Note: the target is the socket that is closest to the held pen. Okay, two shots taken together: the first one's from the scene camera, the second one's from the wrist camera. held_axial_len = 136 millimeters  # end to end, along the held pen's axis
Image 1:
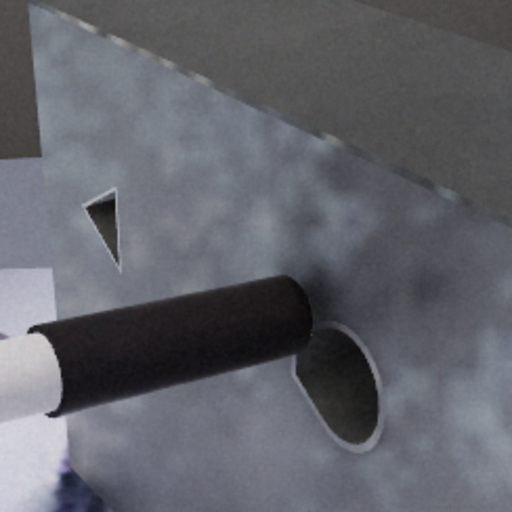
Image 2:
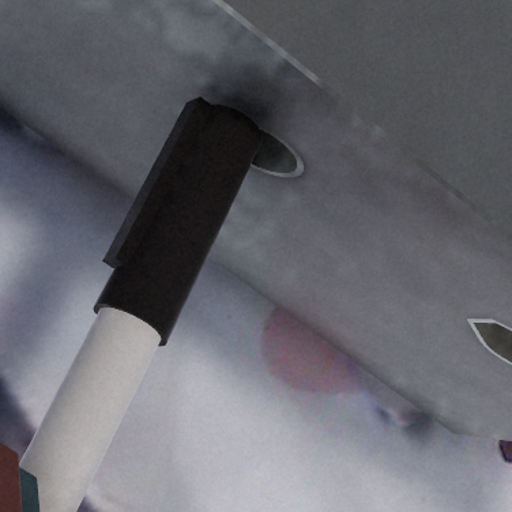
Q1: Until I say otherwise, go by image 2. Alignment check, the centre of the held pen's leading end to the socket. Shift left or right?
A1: right
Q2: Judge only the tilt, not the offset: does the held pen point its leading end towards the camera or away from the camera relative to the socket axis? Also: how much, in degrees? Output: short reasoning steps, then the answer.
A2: Leading end at (227, 117)
50 mm back along its center line: (69, 429)
If it were straight, that would be at (51, 425)
The difference has a component of 4.0 px towards the camera
At about 0.94 px/mm, that's 4.0 / 0.94 = 4.3 mm
Its tail end leans asin(4.3 / 50) = 5° that way, so its leading end points away from the camera
Answer: 5° away
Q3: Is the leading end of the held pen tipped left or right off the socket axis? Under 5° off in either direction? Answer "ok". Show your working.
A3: Leading end at (227, 117)
50 mm back along its center line: (69, 429)
If it were straight, that would be at (51, 425)
The difference has a component of 17.4 px right
At about 7.72 px/mm, that's 17.4 / 7.72 = 2.3 mm
Its tail end leans asin(2.3 / 50) = 3° that way, so its leading end points left
Answer: ok
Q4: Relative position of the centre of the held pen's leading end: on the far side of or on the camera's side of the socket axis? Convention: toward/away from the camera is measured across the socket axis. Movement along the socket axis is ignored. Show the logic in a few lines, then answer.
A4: Image 2: leading end at (227, 117), socket at (248, 141)
Image 1: leading end at (288, 311), socket at (335, 382)
Let g be the gap along the axis, d the offset away from image 2's camera, and s the offset to the right in image 2
s ≈ -4.3 mm
In image 2 it looks -1.6 mm out along the axis: 0.93 g + 0.36 d = -1.6
In image 1 it looks -10.3 mm across the axis (down is positive): 0.96 d + 0.26 s = -10.3
Solving: g = 2.0 mm, d = -9.6 mm
Answer: camera's side
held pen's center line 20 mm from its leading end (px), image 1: (146, 343)
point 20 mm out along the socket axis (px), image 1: (193, 431)
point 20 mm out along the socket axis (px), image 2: (185, 253)
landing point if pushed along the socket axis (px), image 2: (234, 106)
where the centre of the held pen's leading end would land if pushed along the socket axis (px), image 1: (301, 306)
